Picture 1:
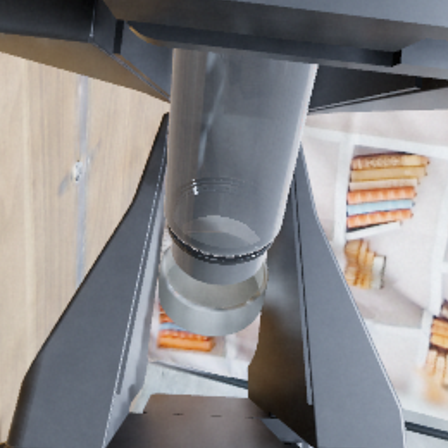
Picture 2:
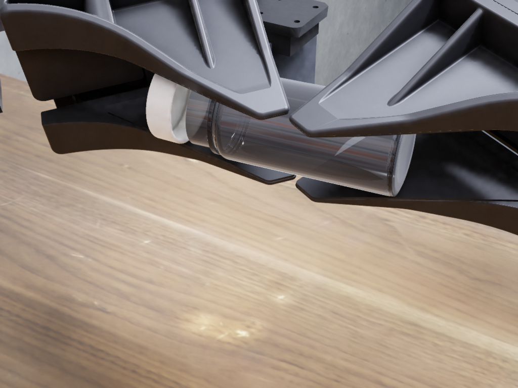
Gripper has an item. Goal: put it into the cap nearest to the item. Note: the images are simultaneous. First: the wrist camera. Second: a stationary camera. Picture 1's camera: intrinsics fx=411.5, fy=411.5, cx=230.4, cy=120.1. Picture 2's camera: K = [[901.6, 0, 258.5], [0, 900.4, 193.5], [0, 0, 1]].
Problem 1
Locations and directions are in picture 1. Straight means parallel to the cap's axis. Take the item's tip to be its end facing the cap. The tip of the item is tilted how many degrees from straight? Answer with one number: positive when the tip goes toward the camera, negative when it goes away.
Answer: -3°
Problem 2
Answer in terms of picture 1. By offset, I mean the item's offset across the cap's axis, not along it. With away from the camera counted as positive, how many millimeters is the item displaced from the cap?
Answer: 1.9 mm
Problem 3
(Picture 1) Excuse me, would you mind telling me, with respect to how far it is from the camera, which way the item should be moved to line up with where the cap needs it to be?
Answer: Nearer the camera
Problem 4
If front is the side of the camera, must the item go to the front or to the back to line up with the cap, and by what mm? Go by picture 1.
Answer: To the front, 1.9 mm.
